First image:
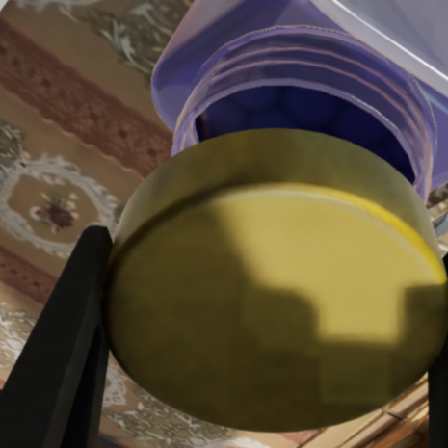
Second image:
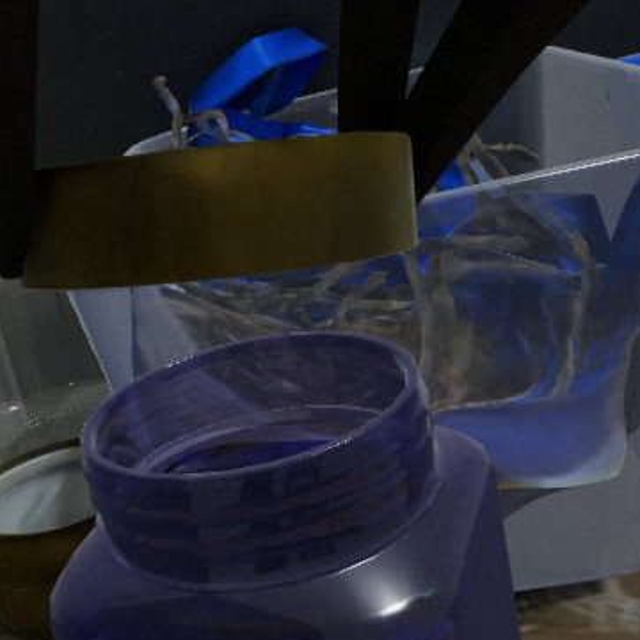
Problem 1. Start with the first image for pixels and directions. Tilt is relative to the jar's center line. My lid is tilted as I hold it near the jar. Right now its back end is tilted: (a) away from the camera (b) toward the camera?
b

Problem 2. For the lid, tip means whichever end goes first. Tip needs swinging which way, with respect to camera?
Toward the camera.

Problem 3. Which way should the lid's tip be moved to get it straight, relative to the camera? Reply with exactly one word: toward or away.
toward

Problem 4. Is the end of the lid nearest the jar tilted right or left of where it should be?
left

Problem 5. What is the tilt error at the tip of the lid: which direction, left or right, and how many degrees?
Left, 10°
